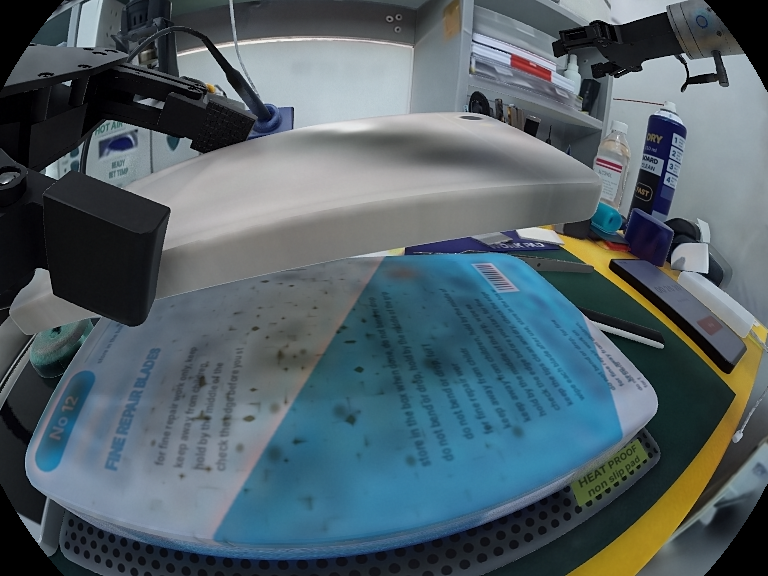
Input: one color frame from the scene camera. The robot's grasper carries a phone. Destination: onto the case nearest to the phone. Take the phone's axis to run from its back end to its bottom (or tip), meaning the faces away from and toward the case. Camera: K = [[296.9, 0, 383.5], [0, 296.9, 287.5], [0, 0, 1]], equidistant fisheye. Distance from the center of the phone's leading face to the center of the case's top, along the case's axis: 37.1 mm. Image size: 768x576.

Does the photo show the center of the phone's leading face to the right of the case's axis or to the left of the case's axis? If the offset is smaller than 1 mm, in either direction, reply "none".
Left
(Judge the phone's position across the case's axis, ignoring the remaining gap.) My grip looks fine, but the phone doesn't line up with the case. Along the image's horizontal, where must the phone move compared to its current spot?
To the right of it.
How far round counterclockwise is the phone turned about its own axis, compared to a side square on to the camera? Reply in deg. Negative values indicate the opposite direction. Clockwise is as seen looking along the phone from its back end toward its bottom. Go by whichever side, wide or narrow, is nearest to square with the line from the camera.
-16
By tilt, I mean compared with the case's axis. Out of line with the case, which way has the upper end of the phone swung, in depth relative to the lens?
Toward the lens
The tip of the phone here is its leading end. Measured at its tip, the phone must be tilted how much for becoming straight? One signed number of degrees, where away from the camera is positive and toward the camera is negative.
-9°
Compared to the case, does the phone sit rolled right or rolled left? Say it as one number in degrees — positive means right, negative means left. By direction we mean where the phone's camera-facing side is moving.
0
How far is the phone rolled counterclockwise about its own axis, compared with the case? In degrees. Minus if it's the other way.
0
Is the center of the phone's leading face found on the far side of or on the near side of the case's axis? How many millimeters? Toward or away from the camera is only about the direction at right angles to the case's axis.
13 mm to the far side
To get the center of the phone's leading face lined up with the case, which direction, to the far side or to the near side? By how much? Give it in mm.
13 mm to the near side
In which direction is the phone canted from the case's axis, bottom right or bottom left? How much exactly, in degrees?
10° right
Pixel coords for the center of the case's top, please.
(336, 340)
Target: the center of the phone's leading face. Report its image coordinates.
(258, 197)
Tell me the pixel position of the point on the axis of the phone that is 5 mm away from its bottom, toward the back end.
(252, 179)
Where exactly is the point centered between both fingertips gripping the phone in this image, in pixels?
(206, 172)
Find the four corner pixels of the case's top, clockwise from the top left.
(136, 272), (514, 252), (669, 403), (12, 475)
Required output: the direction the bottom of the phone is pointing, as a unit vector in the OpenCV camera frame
[0.07, 0.72, 0.69]
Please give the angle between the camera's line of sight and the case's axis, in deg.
48
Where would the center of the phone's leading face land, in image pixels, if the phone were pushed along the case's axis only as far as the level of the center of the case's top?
(275, 319)
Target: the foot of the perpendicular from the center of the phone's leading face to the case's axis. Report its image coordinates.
(333, 206)
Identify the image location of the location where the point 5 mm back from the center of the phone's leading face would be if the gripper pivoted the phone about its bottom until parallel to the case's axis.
(256, 178)
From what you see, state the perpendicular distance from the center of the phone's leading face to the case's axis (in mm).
21
